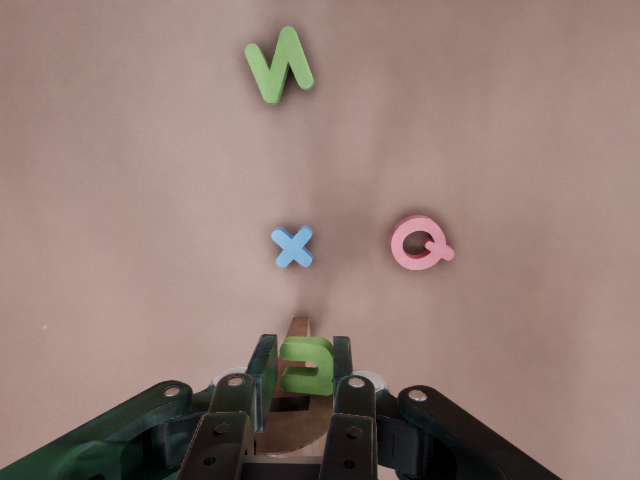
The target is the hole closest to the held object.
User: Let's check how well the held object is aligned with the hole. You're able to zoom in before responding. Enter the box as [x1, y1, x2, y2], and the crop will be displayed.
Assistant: [200, 260, 420, 480]
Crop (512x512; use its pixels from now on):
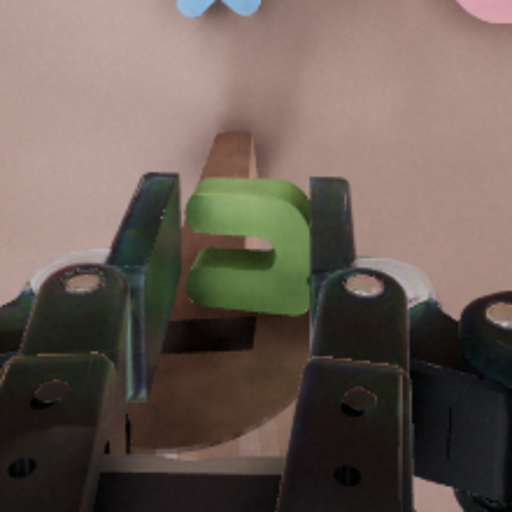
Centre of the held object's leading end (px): [255, 302]
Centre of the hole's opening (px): [189, 335]
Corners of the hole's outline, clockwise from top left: [131, 322], [256, 316], [252, 350], [120, 356]
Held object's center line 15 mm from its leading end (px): [252, 227]
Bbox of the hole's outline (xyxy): [120, 316, 256, 356]
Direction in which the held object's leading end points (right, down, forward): [0.04, 0.99, 0.12]
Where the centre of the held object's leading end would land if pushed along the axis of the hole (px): [258, 327]
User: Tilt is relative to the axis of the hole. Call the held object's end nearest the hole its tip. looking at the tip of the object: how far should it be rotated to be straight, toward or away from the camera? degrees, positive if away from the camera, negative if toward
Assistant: +8°
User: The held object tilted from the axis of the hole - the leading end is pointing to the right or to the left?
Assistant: Left
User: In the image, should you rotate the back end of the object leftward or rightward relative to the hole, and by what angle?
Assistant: Leftward, 5°
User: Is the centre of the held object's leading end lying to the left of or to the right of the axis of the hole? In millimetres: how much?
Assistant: 13.3 mm right
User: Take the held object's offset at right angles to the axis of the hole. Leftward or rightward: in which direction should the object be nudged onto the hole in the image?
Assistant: Leftward
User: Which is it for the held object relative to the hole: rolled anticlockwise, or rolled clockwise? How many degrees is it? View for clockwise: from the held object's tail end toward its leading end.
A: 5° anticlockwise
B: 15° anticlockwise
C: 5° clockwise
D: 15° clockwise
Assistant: C
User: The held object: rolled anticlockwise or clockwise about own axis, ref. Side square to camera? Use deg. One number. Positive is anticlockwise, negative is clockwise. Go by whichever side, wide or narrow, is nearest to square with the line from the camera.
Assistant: -11
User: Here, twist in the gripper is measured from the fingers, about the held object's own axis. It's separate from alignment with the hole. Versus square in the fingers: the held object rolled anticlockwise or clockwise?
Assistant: Clockwise
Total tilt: 10°
